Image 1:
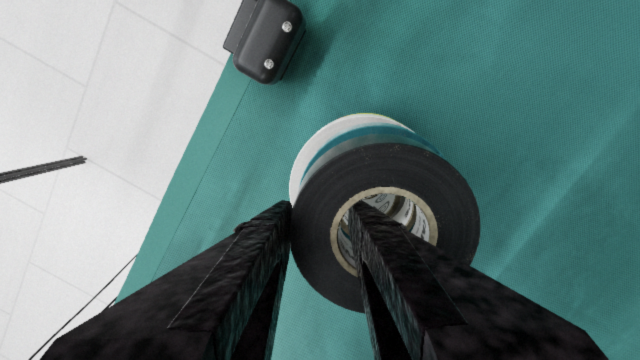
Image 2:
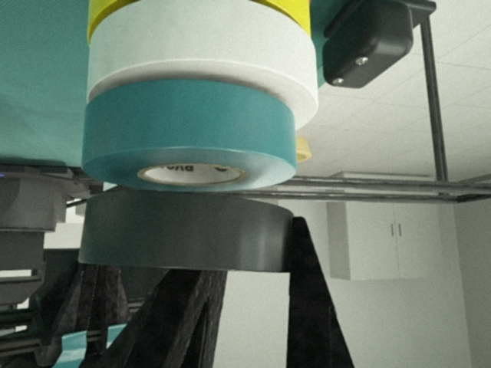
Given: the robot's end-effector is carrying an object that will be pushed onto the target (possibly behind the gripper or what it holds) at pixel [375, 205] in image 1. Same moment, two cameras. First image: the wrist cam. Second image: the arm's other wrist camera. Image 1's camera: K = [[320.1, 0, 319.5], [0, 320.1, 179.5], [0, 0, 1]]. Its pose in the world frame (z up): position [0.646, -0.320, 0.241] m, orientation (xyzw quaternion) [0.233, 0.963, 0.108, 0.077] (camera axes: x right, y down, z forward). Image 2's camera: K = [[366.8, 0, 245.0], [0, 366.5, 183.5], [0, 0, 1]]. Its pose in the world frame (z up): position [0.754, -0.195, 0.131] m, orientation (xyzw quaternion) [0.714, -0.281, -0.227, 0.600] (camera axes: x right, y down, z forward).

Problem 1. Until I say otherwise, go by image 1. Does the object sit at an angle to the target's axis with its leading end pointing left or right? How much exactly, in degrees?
Left, 2°
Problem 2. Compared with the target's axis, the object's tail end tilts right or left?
Right
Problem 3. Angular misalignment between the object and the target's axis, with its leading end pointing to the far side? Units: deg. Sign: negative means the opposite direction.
-4
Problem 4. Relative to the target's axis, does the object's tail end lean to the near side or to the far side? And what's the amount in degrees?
Far side, 4°
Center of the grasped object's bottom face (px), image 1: (376, 215)
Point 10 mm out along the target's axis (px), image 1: (377, 213)
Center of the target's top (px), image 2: (193, 176)
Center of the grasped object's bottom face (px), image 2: (194, 210)
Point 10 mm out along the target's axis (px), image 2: (193, 205)
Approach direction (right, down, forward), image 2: [-0.01, -0.98, 0.18]
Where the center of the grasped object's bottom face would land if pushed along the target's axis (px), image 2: (194, 176)
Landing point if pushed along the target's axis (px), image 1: (374, 206)
